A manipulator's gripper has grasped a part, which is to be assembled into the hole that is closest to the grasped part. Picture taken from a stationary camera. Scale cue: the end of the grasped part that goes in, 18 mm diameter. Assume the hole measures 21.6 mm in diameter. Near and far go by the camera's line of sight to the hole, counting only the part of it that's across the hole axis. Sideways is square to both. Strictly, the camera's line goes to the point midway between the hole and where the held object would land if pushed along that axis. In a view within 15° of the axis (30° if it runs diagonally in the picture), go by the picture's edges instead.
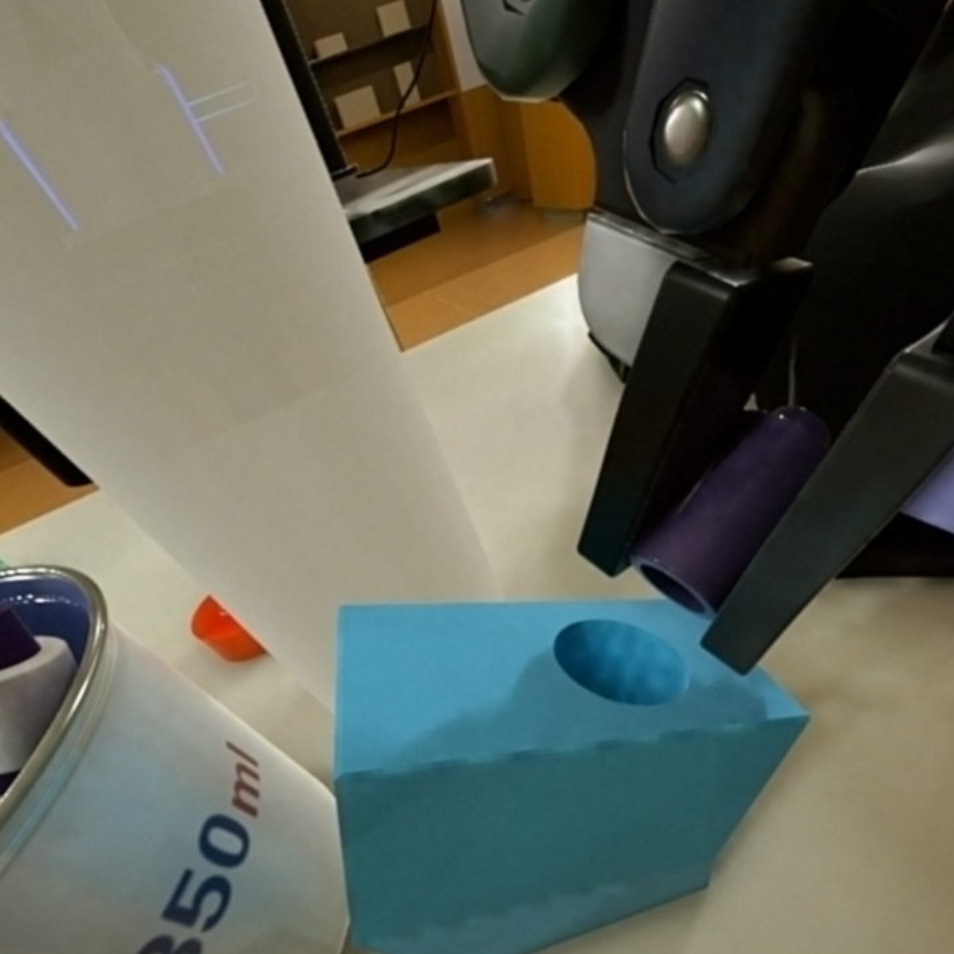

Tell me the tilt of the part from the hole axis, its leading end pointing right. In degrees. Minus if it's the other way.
-19
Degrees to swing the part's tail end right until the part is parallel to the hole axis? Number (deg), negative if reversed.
-19
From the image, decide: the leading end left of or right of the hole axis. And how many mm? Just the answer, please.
3.6 mm right
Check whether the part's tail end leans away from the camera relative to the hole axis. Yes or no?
yes
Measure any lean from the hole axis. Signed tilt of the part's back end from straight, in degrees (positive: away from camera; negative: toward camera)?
+37°
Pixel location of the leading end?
(671, 589)
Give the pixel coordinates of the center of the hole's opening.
(621, 657)
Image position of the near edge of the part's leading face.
(690, 585)
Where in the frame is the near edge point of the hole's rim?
(605, 698)
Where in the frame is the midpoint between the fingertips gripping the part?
(689, 576)
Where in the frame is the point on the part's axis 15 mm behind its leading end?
(739, 504)
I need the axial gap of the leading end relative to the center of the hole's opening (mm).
13.2
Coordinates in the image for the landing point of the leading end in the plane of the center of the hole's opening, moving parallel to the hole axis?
(644, 662)
